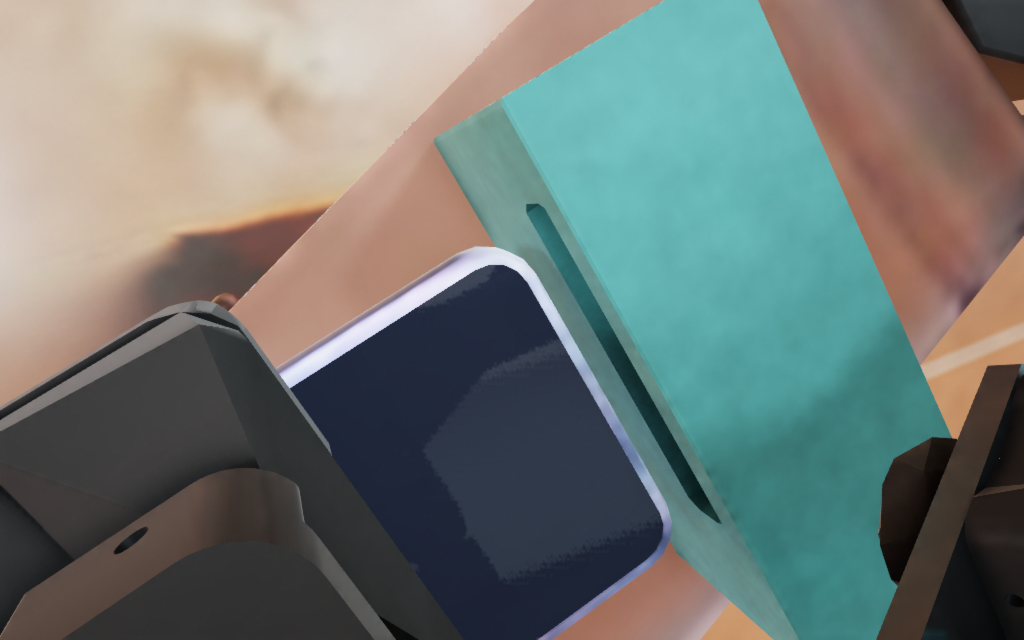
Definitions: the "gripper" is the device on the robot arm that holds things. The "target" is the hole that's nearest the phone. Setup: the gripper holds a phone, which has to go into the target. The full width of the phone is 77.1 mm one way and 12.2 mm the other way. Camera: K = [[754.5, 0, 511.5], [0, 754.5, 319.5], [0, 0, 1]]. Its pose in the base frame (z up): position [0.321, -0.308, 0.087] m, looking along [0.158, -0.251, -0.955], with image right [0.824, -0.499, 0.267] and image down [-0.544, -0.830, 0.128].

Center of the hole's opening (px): (625, 369)
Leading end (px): (597, 390)
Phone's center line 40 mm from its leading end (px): (431, 503)
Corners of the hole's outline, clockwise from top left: (521, 204), (541, 203), (724, 527), (692, 504)
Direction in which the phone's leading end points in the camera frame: [0.83, -0.54, 0.15]
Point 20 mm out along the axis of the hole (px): (545, 425)
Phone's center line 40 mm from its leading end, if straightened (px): (432, 504)
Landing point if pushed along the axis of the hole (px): (625, 370)
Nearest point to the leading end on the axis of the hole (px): (597, 389)

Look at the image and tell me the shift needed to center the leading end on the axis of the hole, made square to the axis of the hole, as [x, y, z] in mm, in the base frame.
[0.0, 0.2, 0.0]

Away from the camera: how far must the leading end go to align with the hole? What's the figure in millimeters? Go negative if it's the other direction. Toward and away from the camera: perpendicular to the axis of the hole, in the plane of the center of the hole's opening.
-0.1

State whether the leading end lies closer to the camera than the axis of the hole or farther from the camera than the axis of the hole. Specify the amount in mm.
Farther, 0.1 mm

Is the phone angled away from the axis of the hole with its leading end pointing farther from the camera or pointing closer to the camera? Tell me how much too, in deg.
Closer, 1°
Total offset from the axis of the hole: 0.2 mm
